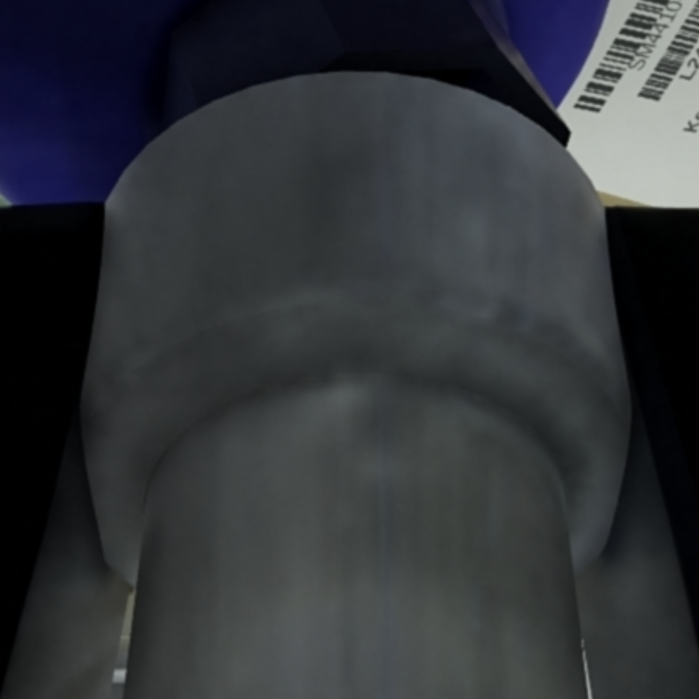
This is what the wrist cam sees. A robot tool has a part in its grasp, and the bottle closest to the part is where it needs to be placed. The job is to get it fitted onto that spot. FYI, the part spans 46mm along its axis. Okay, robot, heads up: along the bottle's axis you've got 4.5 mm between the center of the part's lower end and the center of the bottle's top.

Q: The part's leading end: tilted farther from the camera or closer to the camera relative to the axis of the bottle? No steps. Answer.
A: Farther

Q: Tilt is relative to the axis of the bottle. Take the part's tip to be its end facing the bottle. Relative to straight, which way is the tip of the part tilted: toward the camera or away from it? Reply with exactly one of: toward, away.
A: away
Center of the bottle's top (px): [388, 202]
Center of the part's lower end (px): [356, 271]
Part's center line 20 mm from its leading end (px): [357, 584]
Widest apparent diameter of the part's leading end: 518 px
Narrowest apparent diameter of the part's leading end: 369 px
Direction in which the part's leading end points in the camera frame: [-0.06, -0.62, 0.78]
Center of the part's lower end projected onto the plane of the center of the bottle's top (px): [334, 219]
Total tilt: 17 degrees
